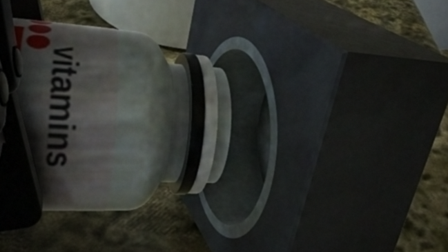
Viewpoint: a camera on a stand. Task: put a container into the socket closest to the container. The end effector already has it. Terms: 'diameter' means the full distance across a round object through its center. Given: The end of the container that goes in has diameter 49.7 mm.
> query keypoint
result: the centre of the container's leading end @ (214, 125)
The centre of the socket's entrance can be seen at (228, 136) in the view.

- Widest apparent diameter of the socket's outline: 177 px
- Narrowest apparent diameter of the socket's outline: 73 px
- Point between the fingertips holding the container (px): (10, 153)
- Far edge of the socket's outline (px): (196, 135)
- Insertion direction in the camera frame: [0.89, 0.04, 0.46]
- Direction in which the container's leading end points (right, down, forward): [0.94, 0.06, 0.33]
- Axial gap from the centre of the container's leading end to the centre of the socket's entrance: 4.6 mm
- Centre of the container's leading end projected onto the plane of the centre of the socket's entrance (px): (228, 125)
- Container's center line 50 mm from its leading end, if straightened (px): (33, 119)
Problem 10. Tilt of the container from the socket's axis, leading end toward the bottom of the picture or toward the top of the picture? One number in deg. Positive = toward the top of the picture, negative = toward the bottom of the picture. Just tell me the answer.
-1
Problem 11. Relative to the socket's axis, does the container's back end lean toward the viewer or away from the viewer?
Away
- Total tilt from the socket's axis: 8°
